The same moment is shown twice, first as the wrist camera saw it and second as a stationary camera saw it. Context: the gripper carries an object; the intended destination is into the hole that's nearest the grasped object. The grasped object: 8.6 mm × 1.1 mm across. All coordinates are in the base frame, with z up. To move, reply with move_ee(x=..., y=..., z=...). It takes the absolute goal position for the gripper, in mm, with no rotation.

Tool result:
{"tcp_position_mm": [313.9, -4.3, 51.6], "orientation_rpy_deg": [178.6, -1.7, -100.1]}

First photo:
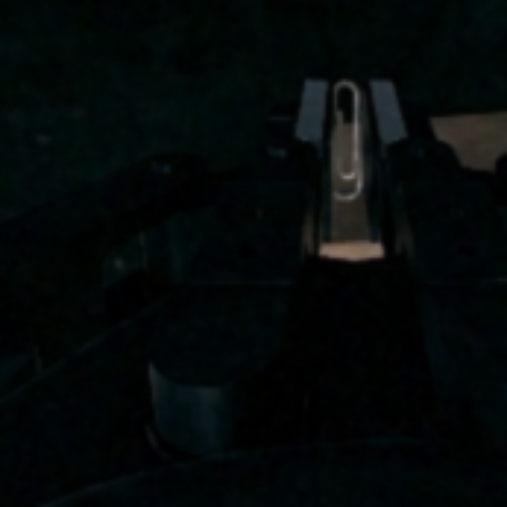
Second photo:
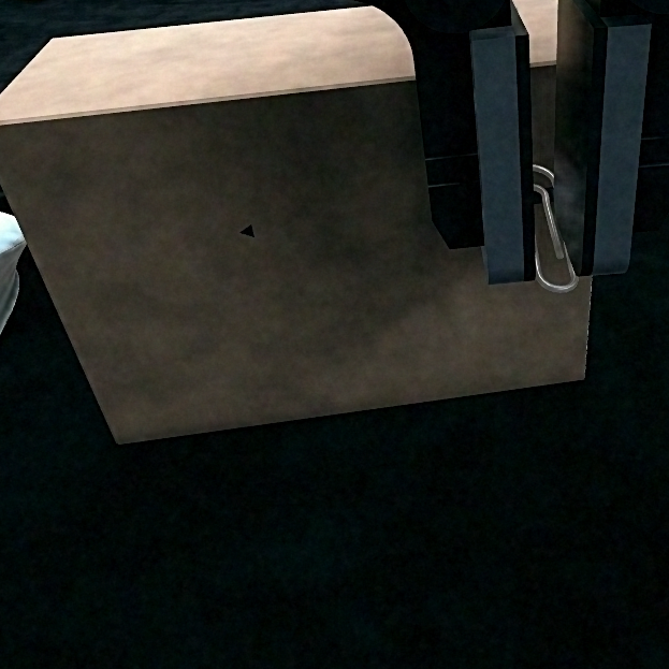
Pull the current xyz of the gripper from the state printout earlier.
[313.9, -4.3, 51.6]
